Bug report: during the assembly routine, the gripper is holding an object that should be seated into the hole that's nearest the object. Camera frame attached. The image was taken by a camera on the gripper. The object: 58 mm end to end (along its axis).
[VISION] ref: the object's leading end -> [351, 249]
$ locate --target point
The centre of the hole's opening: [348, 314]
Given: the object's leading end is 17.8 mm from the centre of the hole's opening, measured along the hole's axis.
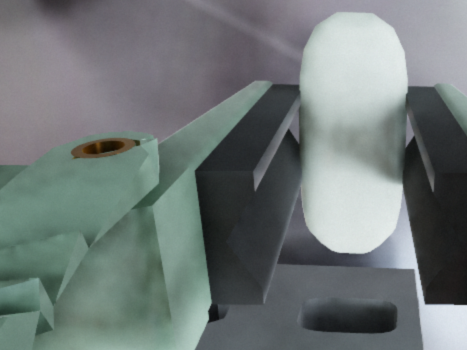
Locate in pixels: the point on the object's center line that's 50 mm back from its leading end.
[354, 49]
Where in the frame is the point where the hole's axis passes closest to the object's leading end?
[348, 253]
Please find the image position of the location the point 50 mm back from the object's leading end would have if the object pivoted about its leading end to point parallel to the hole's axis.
[352, 50]
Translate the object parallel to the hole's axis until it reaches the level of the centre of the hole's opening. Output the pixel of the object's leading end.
[350, 309]
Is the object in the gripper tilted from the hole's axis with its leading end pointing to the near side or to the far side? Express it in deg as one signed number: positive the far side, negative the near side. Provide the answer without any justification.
-2
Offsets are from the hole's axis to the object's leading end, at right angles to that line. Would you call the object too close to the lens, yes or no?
No
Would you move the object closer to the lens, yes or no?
Yes
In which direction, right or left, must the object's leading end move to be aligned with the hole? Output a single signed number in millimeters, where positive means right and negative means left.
-1
